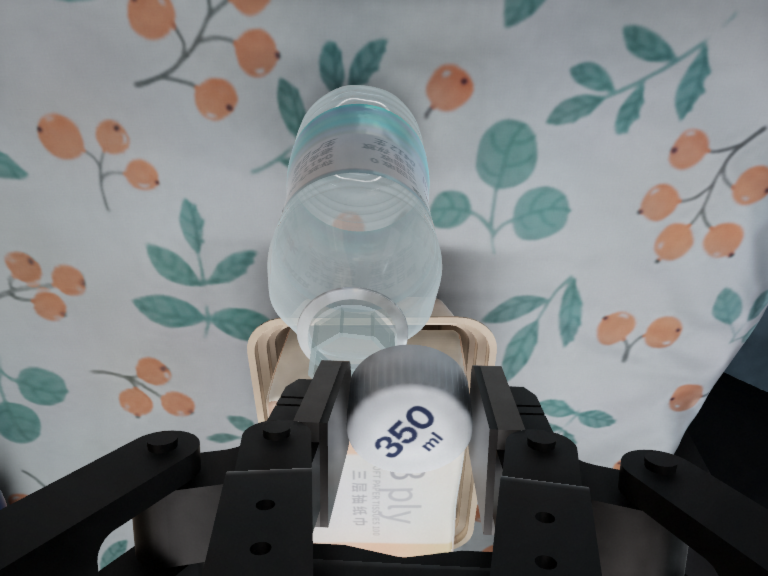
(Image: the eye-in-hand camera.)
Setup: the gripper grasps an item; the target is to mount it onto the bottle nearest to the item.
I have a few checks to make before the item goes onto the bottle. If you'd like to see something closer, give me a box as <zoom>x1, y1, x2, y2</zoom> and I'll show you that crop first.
<zoom>250, 210, 590, 550</zoom>
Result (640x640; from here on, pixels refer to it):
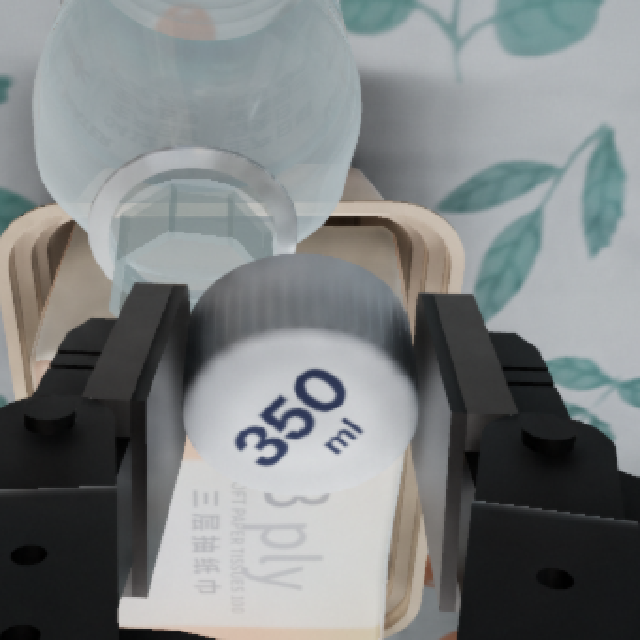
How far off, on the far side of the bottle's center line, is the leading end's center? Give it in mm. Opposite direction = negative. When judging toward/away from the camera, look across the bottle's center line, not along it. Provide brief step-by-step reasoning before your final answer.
Leading end at (298, 339), bottle at (190, 295)
Gap along the axis ≈ 15.0 mm
Pushed straight on, it lands at (293, 265)
Its miss has a component of 28.4 px nearer to the camera
Scale that way ≈ 5.32 px/mm
Offset = 28.4 / 5.32 = 5.3 mm
=> -5.3
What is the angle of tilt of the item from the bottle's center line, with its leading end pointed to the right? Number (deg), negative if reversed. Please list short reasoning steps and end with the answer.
Leading end at (298, 339)
10 mm back along its center line: (300, 394)
If it were straight, that would be at (301, 394)
The difference has a component of 1.6 px to the left
At about 7.97 px/mm, that's 1.6 / 7.97 = 0.2 mm
Its back end leans asin(0.2 / 10) = 1° that way, so its leading end points to the right
=> 1
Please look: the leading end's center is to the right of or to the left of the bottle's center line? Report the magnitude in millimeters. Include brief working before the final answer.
Leading end at (298, 339), bottle at (190, 295)
Gap along the axis ≈ 15.0 mm
Pushed straight on, it lands at (293, 265)
Its miss has a component of 102.6 px to the right
Scale that way ≈ 6.97 px/mm
Offset = 102.6 / 6.97 = 14.7 mm
=> right, 14.7 mm
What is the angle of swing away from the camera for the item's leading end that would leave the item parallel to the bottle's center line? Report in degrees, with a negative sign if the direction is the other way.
0
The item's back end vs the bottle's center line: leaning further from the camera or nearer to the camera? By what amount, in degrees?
0°
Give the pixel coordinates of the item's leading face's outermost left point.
(186, 339)
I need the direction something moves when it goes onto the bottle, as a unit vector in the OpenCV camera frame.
[-0.02, -0.57, 0.82]
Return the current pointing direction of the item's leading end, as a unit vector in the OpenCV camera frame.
[0.00, -0.56, 0.83]
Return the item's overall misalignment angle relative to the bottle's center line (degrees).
1°
